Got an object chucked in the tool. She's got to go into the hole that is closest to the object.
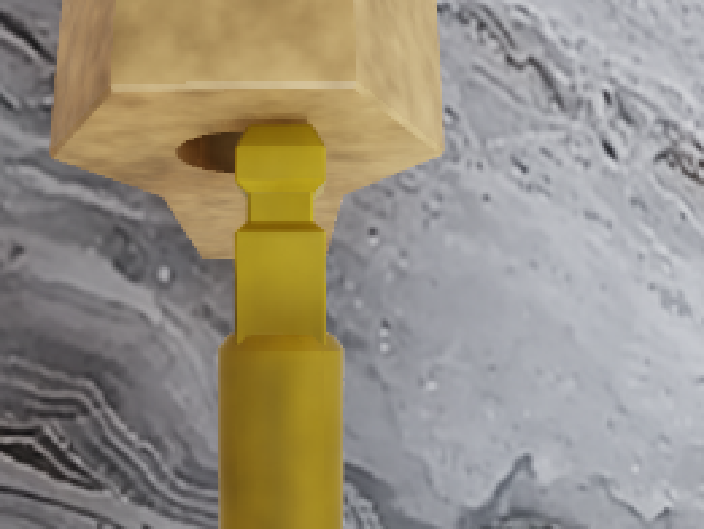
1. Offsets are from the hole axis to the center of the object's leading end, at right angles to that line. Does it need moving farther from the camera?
Yes.
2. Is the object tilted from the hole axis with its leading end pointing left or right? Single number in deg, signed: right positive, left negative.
-0.3
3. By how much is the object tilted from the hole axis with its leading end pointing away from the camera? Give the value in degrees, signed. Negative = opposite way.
-7.0
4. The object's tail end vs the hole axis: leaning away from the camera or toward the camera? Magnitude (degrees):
away, 7.0°
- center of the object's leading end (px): (280, 130)
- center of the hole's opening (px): (244, 154)
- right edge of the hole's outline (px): (312, 154)
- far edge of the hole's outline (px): (245, 173)
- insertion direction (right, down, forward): [0.00, -0.99, 0.12]
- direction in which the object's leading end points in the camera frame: [0.00, -1.00, 0.00]
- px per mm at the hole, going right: 9.2
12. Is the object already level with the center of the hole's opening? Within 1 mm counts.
yes
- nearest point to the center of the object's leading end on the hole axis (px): (243, 161)
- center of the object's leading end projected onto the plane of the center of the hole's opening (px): (280, 121)
